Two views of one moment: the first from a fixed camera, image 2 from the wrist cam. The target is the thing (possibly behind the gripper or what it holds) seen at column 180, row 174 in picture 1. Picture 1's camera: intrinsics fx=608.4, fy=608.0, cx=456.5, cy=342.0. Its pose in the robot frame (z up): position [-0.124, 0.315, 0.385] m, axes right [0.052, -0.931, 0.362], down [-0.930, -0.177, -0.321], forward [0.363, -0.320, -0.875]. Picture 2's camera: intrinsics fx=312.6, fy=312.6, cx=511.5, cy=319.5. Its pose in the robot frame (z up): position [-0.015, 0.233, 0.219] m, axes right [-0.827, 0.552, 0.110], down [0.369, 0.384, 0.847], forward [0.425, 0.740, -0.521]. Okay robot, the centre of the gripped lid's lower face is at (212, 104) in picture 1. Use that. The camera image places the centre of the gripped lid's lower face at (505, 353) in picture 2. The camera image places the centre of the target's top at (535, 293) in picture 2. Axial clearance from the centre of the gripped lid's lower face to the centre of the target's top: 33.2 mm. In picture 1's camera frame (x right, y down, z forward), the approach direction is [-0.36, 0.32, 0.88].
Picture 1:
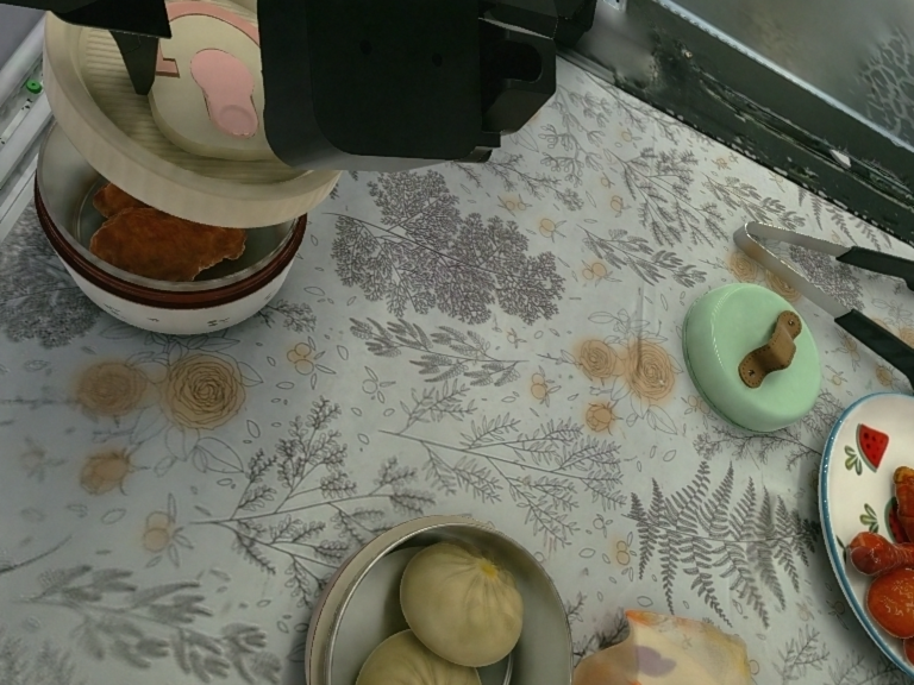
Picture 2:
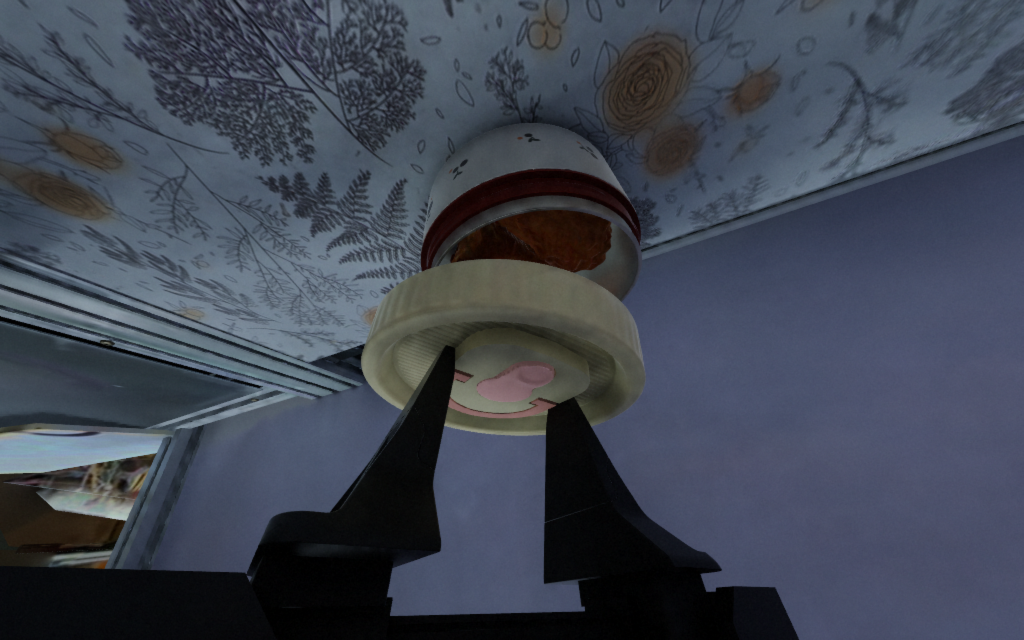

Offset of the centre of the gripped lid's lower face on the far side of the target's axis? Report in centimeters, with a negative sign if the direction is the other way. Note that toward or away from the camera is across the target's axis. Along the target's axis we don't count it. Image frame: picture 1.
1.38
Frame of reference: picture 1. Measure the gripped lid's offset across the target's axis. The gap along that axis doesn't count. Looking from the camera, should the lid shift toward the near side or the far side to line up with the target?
Near side
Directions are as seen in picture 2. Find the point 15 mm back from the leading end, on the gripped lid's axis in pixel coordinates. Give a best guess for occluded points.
(503, 382)
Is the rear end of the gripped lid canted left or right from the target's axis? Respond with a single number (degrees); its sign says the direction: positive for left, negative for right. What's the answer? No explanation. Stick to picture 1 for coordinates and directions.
-11
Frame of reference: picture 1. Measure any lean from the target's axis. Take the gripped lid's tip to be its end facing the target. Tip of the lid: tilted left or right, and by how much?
Left by 11°
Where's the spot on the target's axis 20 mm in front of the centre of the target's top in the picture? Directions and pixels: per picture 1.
(178, 148)
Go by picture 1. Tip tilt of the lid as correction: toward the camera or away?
As correction, the tip should be tilted 3° away from the camera.
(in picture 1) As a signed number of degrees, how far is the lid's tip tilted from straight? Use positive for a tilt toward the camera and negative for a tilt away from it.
+3°
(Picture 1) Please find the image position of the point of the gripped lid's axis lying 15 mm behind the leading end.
(219, 79)
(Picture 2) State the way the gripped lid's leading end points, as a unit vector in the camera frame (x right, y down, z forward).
[0.05, -0.80, 0.60]
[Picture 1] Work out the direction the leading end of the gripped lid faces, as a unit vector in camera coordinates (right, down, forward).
[-0.52, 0.36, 0.78]
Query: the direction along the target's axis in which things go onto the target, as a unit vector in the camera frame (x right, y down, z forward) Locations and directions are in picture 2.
[-0.11, -0.85, 0.52]
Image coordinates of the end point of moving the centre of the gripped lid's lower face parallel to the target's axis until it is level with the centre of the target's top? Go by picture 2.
(499, 296)
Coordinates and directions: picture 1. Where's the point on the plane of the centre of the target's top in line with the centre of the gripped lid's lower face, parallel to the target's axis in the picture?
(211, 151)
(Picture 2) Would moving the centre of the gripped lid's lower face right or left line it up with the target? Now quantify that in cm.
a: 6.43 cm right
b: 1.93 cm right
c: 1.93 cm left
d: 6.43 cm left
b
